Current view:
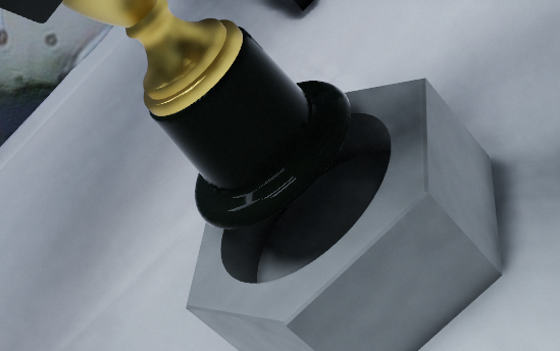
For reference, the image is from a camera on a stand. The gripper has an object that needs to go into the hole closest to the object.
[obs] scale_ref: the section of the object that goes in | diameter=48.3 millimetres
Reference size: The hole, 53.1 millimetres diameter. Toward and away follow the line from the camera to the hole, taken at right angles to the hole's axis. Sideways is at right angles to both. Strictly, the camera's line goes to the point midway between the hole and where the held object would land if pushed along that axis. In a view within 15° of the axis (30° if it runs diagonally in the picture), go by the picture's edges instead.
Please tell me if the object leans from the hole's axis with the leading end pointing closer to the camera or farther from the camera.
Farther
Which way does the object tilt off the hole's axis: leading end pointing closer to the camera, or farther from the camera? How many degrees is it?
Farther, 3°
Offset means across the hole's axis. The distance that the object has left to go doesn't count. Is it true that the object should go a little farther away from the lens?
No
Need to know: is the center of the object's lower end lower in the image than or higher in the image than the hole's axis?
Higher
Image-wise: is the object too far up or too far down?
Too far up
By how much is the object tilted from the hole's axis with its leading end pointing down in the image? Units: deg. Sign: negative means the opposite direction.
3
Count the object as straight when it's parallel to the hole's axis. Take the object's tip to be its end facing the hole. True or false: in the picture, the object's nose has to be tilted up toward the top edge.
True
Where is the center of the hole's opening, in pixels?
(300, 195)
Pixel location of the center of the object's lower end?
(271, 155)
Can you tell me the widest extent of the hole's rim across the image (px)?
215 px
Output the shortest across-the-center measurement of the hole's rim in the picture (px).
107 px
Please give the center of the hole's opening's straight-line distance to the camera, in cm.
20.8 cm
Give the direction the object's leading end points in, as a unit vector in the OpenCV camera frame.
[0.62, 0.59, 0.52]
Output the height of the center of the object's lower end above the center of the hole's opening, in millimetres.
7 mm
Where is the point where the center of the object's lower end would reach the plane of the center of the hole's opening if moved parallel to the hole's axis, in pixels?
(287, 171)
